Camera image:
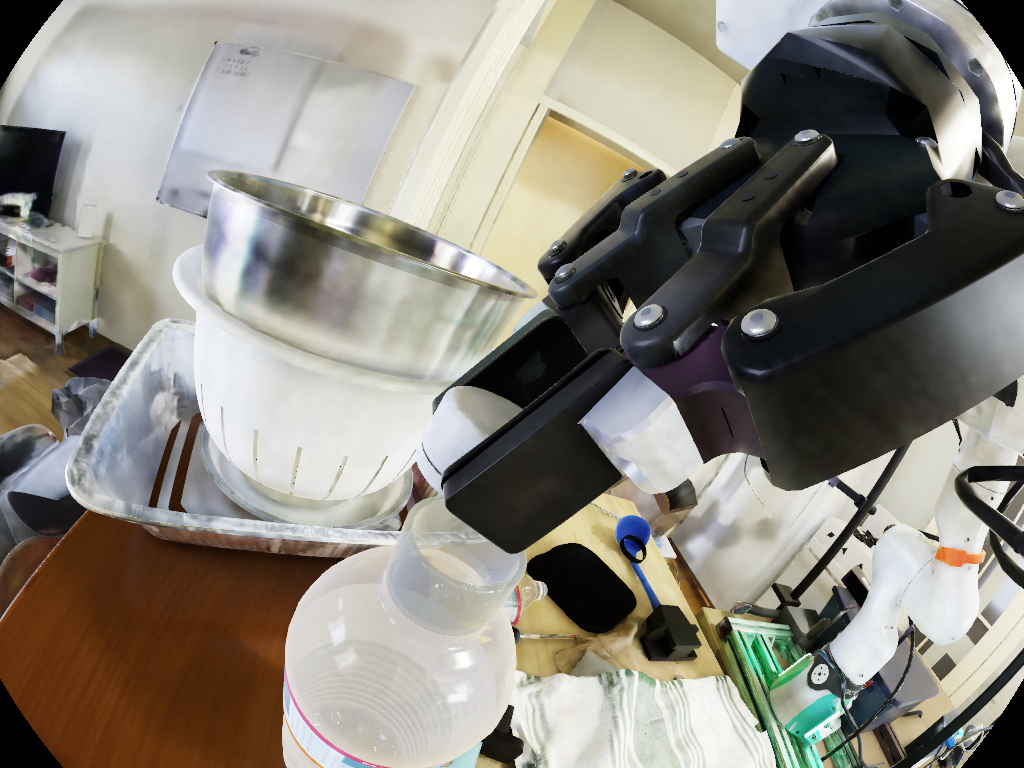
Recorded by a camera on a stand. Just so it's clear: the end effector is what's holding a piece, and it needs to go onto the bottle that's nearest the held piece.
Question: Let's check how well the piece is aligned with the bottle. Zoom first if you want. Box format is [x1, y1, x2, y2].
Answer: [350, 380, 640, 670]
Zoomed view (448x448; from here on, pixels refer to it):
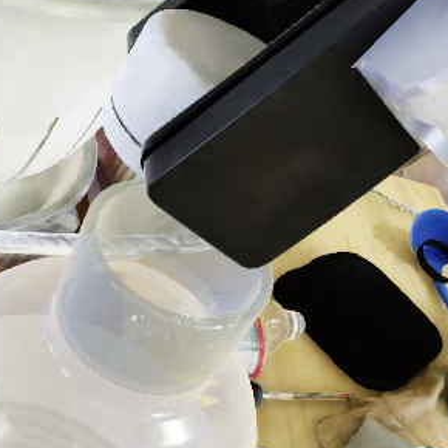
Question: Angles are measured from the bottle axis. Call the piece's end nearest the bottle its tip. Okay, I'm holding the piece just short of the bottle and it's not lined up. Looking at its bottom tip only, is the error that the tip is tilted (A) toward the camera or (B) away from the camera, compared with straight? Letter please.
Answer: A
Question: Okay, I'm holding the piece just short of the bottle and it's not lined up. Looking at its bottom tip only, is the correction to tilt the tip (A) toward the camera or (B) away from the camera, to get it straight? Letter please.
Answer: B
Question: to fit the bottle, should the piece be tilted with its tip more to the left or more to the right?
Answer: right
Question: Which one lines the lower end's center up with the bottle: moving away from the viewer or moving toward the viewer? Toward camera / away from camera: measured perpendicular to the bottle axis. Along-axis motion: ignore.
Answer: toward
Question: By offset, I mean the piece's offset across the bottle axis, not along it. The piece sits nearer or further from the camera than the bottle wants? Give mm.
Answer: Further, 12.2 mm.
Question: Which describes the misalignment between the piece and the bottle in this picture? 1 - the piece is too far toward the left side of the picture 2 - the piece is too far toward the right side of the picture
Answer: 1
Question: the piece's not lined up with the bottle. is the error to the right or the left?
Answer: to the left
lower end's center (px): (186, 148)
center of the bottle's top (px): (183, 246)
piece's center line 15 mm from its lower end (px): (238, 61)
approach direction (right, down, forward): [-0.42, 0.86, 0.31]
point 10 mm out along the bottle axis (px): (214, 190)
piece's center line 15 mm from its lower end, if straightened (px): (230, 59)
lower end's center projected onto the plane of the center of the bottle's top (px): (171, 179)
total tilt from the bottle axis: 5°
